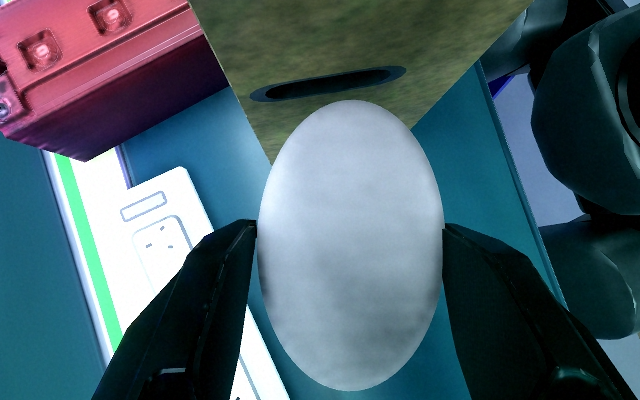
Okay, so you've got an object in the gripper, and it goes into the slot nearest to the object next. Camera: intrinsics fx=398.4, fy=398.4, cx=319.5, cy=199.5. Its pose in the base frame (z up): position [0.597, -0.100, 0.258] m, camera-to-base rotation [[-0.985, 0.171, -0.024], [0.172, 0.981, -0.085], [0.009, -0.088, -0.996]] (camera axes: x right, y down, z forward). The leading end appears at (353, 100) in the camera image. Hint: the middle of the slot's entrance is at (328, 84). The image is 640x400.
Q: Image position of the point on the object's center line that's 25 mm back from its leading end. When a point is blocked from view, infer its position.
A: (352, 186)

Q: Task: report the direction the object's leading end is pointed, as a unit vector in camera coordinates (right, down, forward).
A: [0.03, -0.98, 0.18]

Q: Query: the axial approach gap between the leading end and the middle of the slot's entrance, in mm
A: 6.8 mm

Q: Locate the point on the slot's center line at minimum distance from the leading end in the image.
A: (332, 107)

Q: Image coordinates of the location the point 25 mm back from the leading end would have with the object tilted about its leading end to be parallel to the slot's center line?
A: (370, 186)

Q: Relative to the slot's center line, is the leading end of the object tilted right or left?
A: right

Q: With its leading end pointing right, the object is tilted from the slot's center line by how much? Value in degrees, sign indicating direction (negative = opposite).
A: 11

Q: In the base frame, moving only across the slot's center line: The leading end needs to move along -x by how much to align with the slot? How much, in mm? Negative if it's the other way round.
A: -6.1

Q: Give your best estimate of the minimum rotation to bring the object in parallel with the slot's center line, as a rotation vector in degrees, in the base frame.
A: [-5, 0, 12]

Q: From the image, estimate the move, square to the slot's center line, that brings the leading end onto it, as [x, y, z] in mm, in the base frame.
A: [6.1, 0.0, -2.9]

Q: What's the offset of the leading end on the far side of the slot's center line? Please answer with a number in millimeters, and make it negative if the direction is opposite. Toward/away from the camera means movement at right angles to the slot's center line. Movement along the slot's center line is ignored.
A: -2.1

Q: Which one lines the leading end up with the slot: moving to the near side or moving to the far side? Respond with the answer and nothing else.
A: far side

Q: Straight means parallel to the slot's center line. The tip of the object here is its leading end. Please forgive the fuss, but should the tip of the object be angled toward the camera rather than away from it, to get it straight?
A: Yes

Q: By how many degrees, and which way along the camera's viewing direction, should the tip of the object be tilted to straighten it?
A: 7° toward the camera
